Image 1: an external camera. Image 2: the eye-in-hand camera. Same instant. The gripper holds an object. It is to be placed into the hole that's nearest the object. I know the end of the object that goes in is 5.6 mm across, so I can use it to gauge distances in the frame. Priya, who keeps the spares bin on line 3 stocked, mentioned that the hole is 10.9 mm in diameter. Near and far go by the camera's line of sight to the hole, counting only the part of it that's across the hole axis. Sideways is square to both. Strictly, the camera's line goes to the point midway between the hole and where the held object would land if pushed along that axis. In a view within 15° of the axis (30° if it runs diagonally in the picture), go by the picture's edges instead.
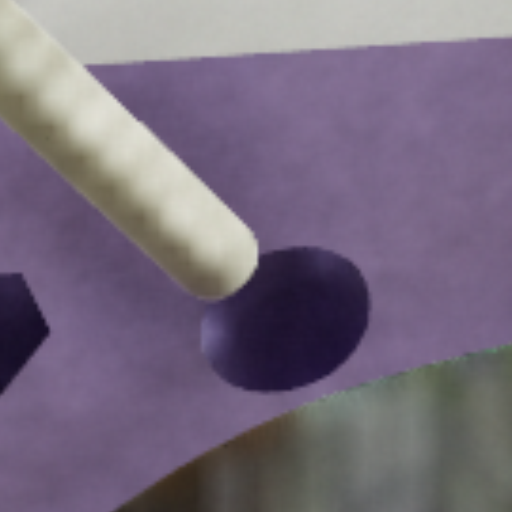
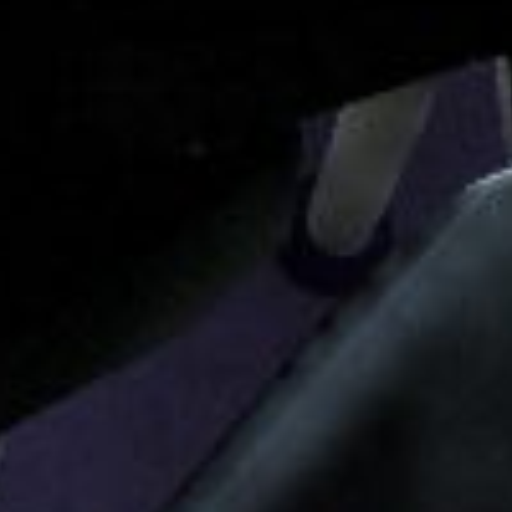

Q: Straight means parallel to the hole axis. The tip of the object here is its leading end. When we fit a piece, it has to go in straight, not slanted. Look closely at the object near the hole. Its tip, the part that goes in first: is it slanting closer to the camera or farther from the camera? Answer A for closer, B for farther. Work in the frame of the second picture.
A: B
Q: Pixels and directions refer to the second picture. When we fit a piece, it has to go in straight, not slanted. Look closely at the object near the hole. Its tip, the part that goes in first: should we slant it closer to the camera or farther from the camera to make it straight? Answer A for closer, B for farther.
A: A
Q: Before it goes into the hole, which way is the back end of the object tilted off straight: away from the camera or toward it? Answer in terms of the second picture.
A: The back end is tilted 21° toward the camera.
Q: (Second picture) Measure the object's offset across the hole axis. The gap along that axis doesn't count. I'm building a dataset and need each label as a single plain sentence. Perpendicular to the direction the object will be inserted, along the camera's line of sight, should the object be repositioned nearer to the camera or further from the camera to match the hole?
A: It should be repositioned further from the camera.
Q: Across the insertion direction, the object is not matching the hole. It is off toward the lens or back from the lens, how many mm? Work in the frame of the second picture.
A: Toward the lens, 2.0 mm.
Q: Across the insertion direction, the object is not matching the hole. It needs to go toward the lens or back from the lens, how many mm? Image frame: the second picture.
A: Back from the lens, 2.0 mm.
